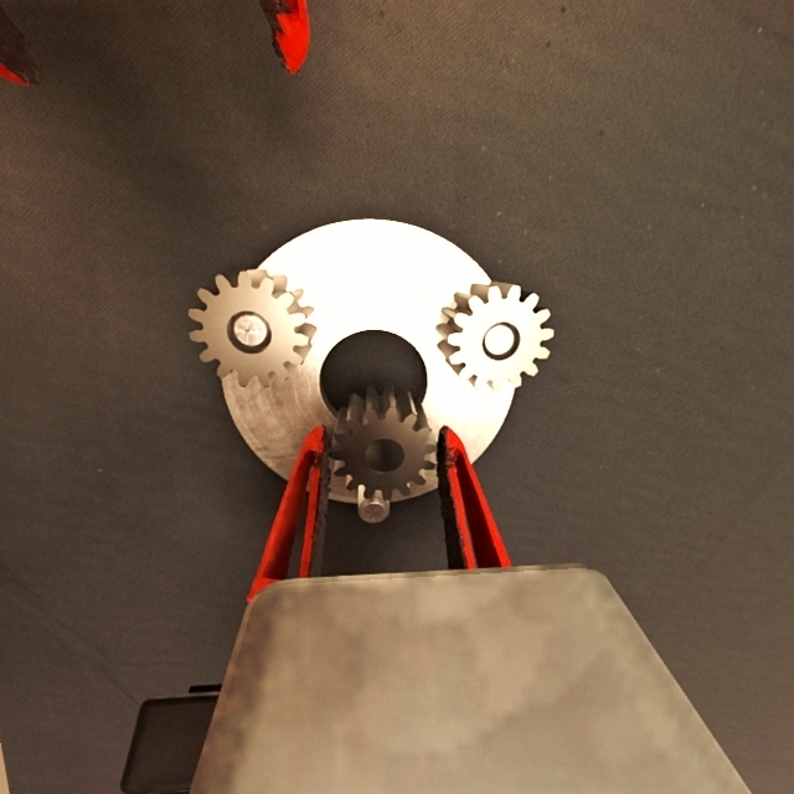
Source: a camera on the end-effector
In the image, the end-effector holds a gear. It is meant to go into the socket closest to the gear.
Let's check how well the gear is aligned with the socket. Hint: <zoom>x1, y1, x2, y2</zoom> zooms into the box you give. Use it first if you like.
<zoom>230, 200, 540, 510</zoom>
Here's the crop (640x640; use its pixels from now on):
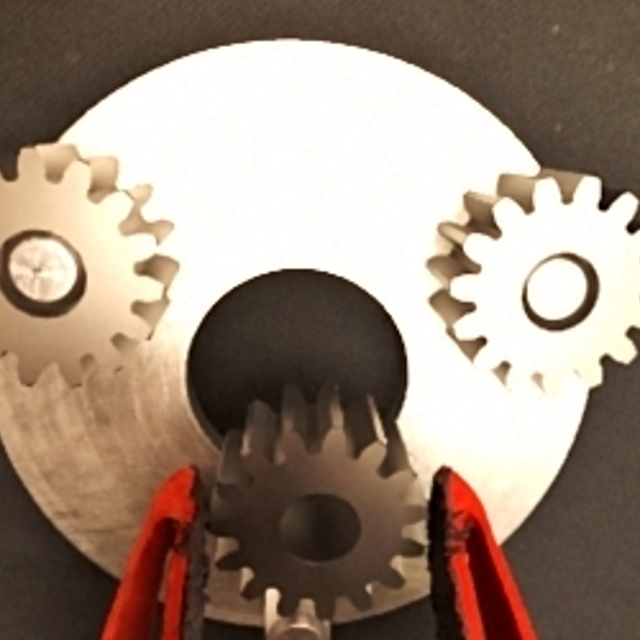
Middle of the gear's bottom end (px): x=315, y=470
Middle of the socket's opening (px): x=299, y=378
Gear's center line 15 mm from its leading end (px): x=317, y=503
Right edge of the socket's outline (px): x=409, y=366
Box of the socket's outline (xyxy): [186, 266, 409, 477]
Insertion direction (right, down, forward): [-0.09, -0.36, 0.93]
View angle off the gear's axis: 26°
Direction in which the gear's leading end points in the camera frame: [-0.07, -0.36, 0.93]
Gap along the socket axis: 11.0 mm
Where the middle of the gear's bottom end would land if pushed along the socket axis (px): x=313, y=450
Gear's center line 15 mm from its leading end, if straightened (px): x=319, y=502

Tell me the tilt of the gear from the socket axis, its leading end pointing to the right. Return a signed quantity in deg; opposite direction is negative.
1

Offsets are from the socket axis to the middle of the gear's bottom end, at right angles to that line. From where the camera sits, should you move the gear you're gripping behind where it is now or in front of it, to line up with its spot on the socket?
In front
